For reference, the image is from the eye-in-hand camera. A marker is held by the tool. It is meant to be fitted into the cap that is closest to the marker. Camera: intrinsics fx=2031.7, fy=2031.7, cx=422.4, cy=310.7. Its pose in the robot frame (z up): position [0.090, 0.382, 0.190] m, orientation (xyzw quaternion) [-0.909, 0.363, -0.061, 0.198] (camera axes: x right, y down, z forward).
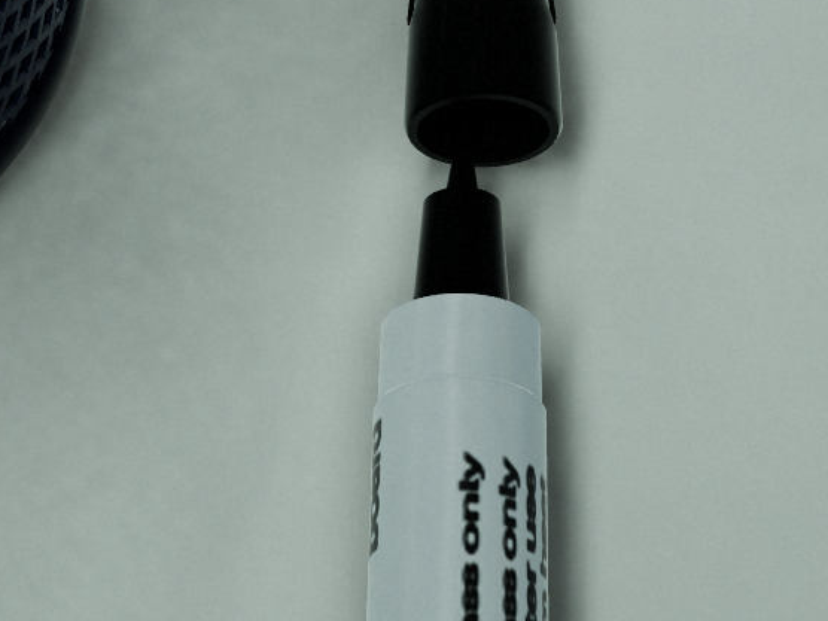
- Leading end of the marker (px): (462, 156)
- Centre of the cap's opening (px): (483, 132)
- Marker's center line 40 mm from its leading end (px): (458, 521)
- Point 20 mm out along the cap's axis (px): (485, 311)
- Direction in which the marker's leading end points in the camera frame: [0.02, -0.89, 0.46]
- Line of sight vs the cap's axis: 61°
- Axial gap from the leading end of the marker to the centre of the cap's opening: 1.5 mm
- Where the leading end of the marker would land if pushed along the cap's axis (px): (462, 143)
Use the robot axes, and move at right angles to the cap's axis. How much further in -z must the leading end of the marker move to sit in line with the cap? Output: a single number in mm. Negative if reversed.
-2.3
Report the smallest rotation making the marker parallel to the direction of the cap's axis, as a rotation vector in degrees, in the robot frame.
[3, -2, 1]
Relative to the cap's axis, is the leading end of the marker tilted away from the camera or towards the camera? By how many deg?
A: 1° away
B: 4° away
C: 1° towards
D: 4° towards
B
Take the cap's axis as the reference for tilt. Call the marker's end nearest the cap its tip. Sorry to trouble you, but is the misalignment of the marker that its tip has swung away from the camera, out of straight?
Yes
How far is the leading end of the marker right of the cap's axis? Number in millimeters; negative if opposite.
-2.1
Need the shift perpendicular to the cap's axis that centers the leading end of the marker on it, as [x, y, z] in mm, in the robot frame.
[1.6, -1.5, 2.3]
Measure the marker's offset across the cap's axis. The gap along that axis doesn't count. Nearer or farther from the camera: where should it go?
nearer
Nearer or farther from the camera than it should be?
farther
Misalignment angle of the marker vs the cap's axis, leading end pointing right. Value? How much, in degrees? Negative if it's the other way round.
1
